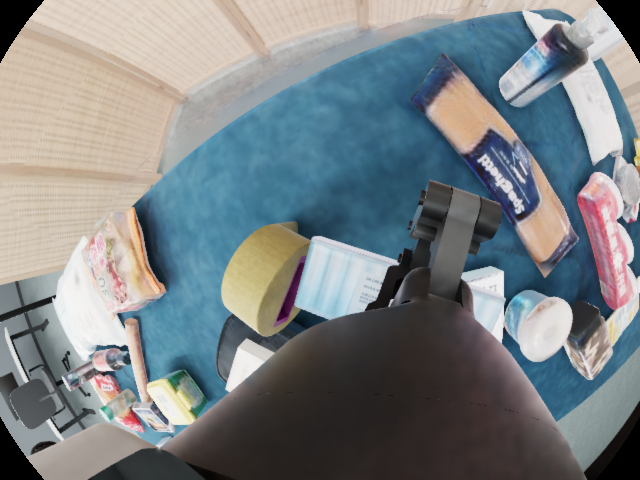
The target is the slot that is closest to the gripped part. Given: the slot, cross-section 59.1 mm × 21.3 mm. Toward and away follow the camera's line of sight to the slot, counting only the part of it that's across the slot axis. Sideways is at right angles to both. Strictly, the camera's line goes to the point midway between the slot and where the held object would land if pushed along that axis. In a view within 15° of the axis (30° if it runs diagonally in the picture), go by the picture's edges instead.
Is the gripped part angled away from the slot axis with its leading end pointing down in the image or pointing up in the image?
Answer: down

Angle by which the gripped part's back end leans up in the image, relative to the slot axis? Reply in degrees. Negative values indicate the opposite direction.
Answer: +9

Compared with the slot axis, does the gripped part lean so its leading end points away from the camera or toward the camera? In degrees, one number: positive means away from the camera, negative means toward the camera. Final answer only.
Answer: -3

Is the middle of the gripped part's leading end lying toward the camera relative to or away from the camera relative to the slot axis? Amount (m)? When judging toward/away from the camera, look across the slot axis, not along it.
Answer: Unclear from this view: somewhere between 0.0370 m toward and 0.0260 m toward. I'd look again from closer, or from another side.

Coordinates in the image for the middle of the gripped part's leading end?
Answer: (305, 270)

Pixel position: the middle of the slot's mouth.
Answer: (293, 291)

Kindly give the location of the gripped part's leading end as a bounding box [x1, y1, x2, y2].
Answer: [292, 235, 318, 305]

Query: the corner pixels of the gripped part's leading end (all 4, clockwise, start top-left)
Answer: (311, 236), (318, 235), (300, 300), (292, 305)

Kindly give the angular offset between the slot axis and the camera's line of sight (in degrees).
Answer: 69

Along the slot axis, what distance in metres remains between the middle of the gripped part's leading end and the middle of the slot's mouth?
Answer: 0.0126 m

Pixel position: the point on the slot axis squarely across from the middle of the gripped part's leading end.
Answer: (305, 299)

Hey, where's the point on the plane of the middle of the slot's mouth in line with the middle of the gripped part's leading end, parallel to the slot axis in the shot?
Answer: (291, 262)
